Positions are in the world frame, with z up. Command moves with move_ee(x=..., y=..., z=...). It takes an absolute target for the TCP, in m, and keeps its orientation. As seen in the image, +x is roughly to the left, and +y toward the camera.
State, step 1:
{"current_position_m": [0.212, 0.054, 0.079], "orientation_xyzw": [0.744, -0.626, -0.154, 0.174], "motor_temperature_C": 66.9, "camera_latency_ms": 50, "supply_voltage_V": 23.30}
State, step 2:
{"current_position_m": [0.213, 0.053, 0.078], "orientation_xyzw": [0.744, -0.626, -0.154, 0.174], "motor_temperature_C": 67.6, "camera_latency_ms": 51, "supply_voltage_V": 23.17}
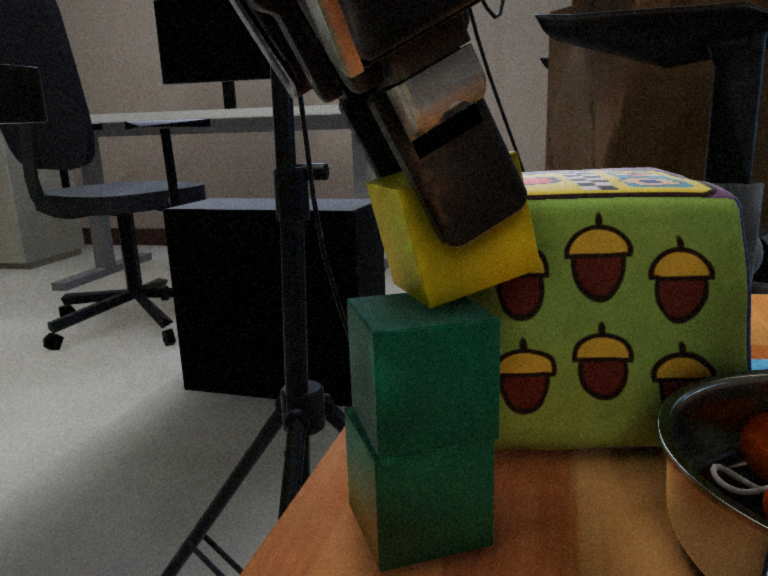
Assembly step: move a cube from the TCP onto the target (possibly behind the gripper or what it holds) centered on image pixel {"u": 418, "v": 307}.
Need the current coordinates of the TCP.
[0.213, 0.053, 0.078]
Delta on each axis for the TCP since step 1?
[0.001, -0.001, -0.001]
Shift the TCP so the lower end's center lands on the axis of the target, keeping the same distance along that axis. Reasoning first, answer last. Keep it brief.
Now at [0.213, 0.053, 0.078]
Move by [0.013, 0.013, 0.000]
x: 0.213 + 0.013 = 0.226
y: 0.053 + 0.013 = 0.066
z: 0.078 + 0.000 = 0.078
Final answer: move_ee(x=0.226, y=0.066, z=0.078)
